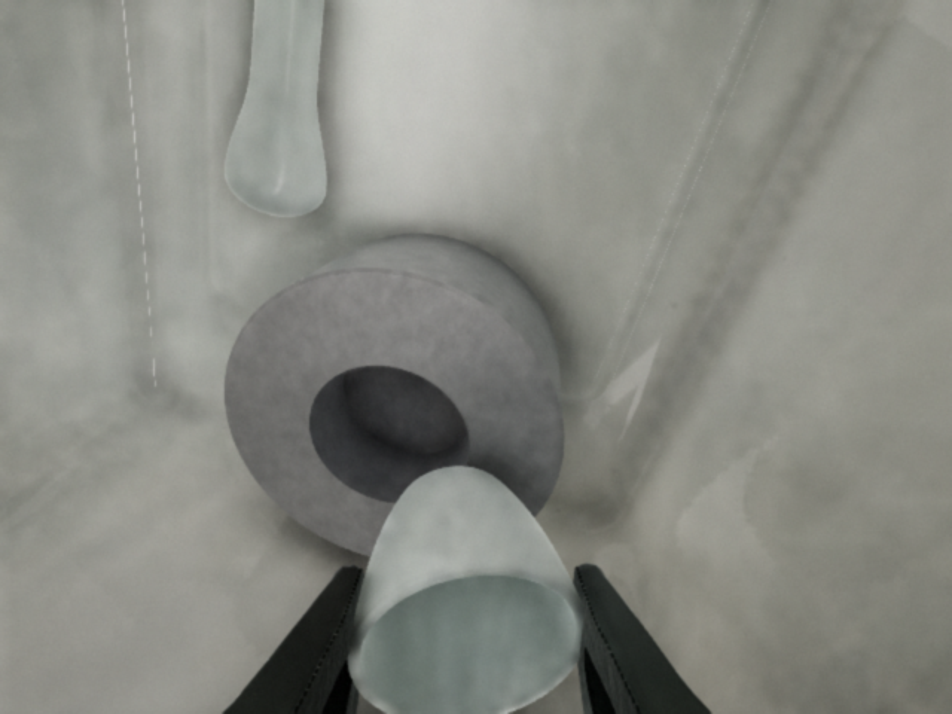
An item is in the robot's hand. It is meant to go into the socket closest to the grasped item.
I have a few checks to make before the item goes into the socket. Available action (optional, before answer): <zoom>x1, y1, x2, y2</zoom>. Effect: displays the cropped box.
<zoom>170, 154, 730, 714</zoom>
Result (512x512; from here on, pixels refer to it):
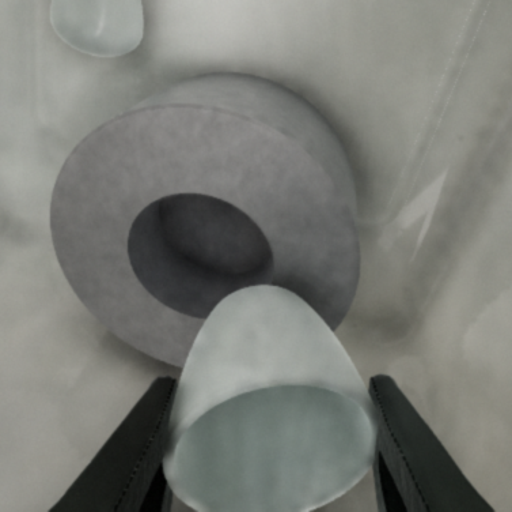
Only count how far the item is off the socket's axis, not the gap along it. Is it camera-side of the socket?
No.
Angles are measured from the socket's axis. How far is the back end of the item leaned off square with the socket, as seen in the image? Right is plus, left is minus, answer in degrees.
14°
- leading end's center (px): [259, 323]
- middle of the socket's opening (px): [199, 260]
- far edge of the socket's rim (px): [183, 314]
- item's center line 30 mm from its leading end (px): [271, 422]
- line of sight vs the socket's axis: 39°
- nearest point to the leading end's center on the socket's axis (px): [194, 271]
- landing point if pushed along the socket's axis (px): [261, 311]
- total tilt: 15°
